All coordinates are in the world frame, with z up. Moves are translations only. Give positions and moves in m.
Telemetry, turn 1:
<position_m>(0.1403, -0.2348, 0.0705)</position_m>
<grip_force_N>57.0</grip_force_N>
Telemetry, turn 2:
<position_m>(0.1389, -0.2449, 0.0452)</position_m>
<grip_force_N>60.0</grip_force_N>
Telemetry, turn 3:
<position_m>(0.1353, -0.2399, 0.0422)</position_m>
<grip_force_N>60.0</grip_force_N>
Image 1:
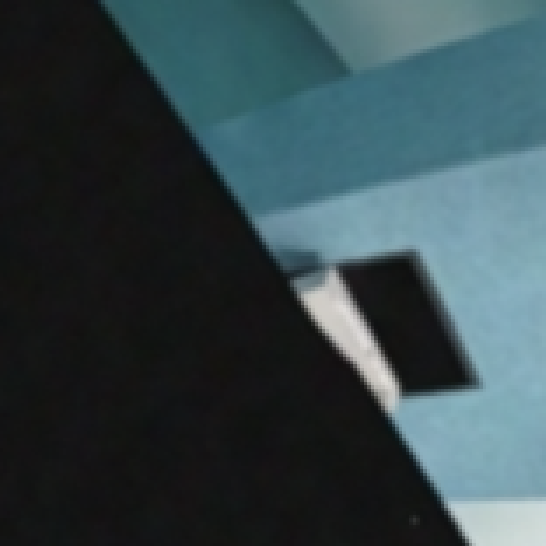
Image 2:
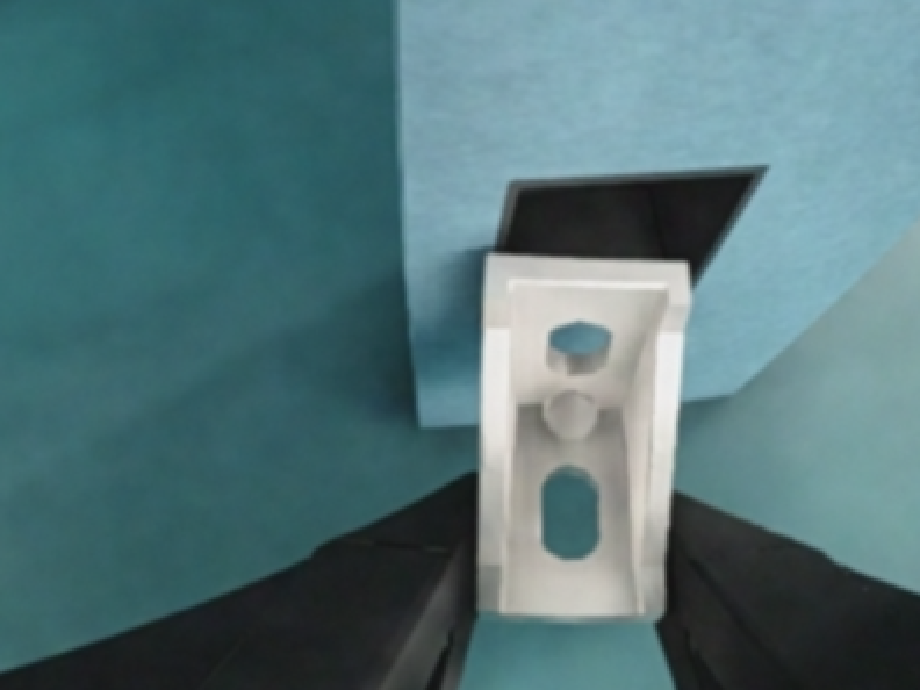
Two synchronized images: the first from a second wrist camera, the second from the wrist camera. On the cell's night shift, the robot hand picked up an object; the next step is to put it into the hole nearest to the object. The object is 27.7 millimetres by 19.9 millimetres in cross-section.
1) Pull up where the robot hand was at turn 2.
(0.1389, -0.2449, 0.0452)
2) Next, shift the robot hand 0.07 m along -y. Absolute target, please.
(0.1353, -0.3099, 0.0422)
